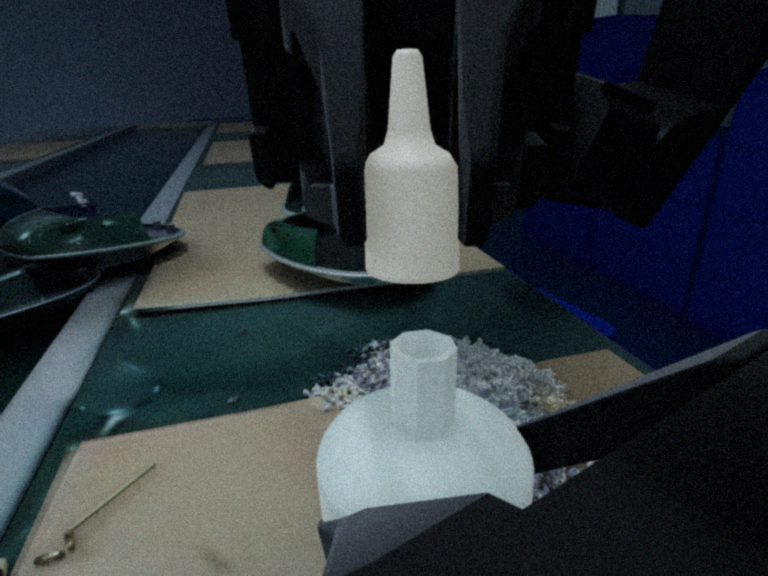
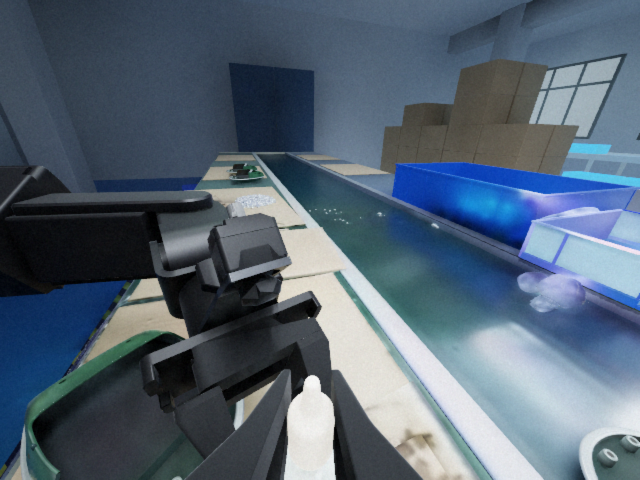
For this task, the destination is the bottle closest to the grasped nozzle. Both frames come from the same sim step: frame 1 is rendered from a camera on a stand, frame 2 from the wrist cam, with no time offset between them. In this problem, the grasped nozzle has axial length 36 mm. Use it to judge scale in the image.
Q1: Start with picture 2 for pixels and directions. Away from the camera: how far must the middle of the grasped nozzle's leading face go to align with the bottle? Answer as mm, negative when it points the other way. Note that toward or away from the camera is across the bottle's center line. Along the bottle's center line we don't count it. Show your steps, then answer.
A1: Picture 2: bottom at (310, 441), bottle at (306, 458)
Picture 1: bottom at (412, 267), bottle at (423, 345)
Let g be the gap along the axis, d the offset away from picture 2's camera, and s the offset to the right in picture 2
s ≈ 1.8 mm
In picture 2 it looks 4.6 mm out along the axis: 0.4 g + 0.92 d - 0.02 s = 4.6
In picture 1 it looks 14.1 mm out along the axis: 0.87 g - 0.49 d - 0.04 s = 14.1
Solving: g = 15.4 mm, d = -1.6 mm
Answer: +1.6
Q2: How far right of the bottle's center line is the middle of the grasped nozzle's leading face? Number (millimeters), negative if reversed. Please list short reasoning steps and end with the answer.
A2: Bottom at (310, 441), bottle at (306, 458)
Gap along the axis ≈ 15.4 mm
Pushed straight on, it lands at (310, 462)
Its miss has a component of 4.6 px right
Scale that way ≈ 2.48 px/mm
Offset = 4.6 / 2.48 = 1.9 mm
Answer: +1.9
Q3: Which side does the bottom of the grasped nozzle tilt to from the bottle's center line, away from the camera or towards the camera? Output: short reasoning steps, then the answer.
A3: If it were straight, the grasped nozzle would be seen about 26° from end-on
It's seen about 24° from end-on
Its rear end leans 26 - 24 = 2° towards the camera, so its bottom points away from the camera
Answer: away
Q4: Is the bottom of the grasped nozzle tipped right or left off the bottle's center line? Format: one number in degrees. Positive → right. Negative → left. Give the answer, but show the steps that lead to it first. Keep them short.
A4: Bottom at (310, 441)
30 mm back along its center line: (309, 391)
If it were straight, that would be at (311, 388)
The difference has a component of 1.5 px left
At about 3.12 px/mm, that's 1.5 / 3.12 = 0.5 mm
Its rear end leans asin(0.5 / 30) = 1° that way, so its bottom points right
Answer: +1
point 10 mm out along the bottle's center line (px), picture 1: (422, 297)
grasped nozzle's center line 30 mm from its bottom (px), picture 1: (412, 91)
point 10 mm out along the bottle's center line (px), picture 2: (305, 444)
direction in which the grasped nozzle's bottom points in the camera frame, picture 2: [0.00, 0.90, 0.44]
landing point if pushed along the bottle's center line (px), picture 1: (413, 341)
